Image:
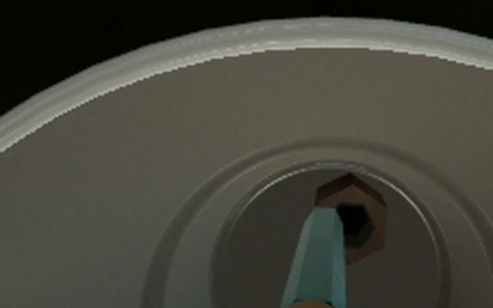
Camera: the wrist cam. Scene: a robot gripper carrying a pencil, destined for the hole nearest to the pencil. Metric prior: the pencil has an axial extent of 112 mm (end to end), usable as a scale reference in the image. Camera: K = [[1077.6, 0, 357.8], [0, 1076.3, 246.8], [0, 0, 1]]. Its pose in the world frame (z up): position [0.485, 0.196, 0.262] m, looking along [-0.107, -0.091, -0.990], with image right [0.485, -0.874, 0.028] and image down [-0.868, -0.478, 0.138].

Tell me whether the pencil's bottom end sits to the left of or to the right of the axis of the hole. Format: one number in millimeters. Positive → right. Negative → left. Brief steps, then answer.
Leading end at (323, 223), hole at (349, 225)
Gap along the axis ≈ 26.0 mm
Pushed straight in, it lands at (324, 209)
Its miss has a component of 25.5 px left
Scale that way ≈ 4.75 px/mm
Offset = 25.5 / 4.75 = 5.4 mm
Final answer: -5.4

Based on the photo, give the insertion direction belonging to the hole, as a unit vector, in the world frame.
[0.00, 0.00, -1.00]

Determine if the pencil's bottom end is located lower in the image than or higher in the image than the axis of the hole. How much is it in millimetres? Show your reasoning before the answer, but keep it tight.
Leading end at (323, 223), hole at (349, 225)
Gap along the axis ≈ 26.0 mm
Pushed straight in, it lands at (324, 209)
Its miss has a component of 16.2 px toward the top of the picture
Scale that way ≈ 4.72 px/mm
Offset = 16.2 / 4.72 = 3.4 mm
Final answer: higher, 3.4 mm

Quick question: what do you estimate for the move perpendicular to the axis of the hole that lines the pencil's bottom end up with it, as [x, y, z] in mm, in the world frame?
[-0.4, -6.4, 0.0]

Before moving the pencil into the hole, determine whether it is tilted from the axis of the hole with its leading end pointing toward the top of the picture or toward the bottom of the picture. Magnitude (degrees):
up, 1 degree

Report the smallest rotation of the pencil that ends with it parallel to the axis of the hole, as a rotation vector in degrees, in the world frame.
[-1, 1, 0]

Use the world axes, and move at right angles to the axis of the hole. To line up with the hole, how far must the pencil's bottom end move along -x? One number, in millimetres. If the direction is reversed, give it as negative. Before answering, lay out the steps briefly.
Move right ≈ 5.4 mm, along [0.49, -0.87, 0.00]
Move toward the bottom of the picture ≈ 3.4 mm, along [-0.87, -0.49, 0.00]
x: 5.4 × 0.49 + 3.4 × -0.87 = -0.3 mm
Final answer: +0.3
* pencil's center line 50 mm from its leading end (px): (321, 273)
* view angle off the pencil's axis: 8 degrees
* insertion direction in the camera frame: [-0.03, -0.14, 0.99]
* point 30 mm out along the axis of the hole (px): (353, 244)
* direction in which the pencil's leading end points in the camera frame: [-0.03, -0.16, 0.99]
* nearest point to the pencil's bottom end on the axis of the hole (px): (352, 242)
